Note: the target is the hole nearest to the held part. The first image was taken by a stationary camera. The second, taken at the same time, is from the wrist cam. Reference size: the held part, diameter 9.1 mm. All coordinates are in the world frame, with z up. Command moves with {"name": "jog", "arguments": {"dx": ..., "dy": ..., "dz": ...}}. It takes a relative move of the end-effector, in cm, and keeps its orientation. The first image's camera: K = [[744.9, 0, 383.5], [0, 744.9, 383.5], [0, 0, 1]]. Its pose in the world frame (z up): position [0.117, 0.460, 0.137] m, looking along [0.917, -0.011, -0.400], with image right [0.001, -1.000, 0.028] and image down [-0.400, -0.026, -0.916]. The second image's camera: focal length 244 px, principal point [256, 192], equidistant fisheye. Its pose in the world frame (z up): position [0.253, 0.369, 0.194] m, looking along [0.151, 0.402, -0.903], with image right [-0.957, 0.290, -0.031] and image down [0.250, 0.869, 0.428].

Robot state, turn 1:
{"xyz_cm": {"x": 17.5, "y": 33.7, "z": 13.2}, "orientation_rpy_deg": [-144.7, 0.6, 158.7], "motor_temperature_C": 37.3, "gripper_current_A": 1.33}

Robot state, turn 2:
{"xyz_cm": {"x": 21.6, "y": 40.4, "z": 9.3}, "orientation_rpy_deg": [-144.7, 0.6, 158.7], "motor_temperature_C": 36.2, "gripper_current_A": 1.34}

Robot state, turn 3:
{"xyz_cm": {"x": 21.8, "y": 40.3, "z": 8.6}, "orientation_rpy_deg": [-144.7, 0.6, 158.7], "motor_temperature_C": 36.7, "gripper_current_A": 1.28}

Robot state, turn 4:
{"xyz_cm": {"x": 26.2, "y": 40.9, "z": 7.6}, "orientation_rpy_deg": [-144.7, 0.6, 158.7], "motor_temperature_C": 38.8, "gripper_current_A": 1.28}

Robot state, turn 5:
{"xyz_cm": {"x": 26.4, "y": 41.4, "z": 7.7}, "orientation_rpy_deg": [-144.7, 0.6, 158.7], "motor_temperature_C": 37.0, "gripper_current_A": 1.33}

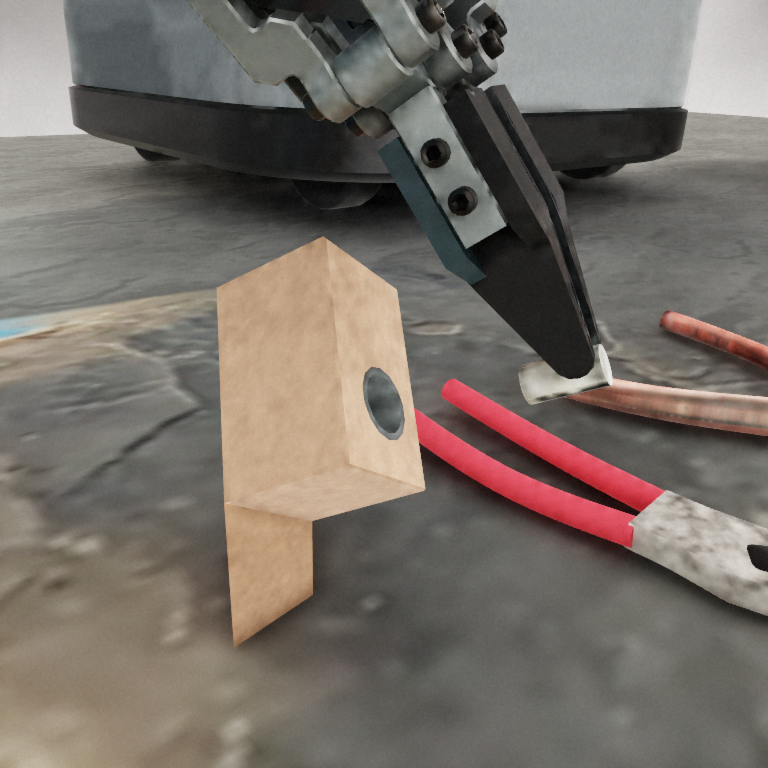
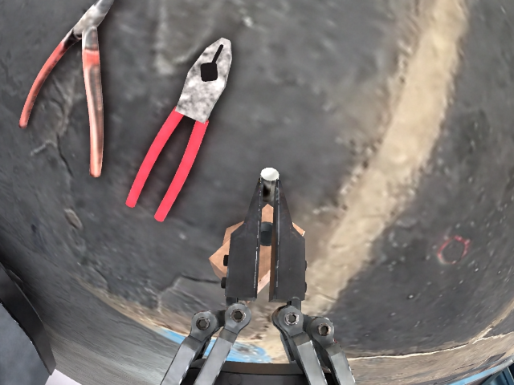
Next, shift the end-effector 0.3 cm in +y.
{"name": "jog", "arguments": {"dx": 0.0, "dy": 0.3, "dz": 0.0}}
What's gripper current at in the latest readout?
1.33 A
